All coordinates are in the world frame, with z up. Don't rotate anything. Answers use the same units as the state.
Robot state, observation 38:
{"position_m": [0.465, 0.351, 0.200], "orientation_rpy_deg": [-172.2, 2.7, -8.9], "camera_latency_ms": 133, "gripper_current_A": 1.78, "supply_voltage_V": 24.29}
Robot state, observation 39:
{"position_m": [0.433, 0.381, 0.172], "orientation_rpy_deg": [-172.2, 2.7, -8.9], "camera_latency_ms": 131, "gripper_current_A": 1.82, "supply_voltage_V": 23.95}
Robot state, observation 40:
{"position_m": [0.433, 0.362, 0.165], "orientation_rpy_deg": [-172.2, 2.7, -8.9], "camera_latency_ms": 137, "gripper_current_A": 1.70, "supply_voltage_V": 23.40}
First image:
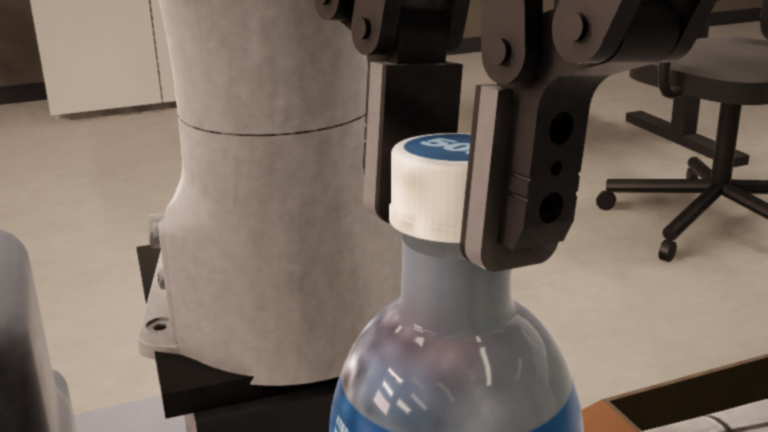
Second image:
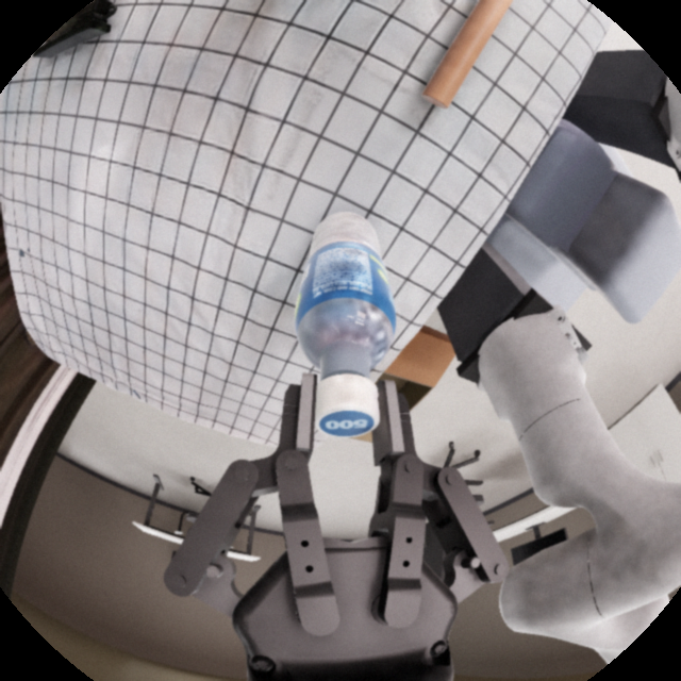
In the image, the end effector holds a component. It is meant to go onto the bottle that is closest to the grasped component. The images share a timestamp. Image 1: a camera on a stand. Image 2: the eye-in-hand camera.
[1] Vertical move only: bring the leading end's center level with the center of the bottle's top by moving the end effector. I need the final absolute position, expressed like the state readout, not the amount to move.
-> [0.433, 0.362, 0.161]
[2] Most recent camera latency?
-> 137 ms
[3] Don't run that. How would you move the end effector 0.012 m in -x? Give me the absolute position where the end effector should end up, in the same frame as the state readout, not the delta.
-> [0.421, 0.362, 0.165]
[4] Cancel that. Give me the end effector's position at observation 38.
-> [0.465, 0.351, 0.200]
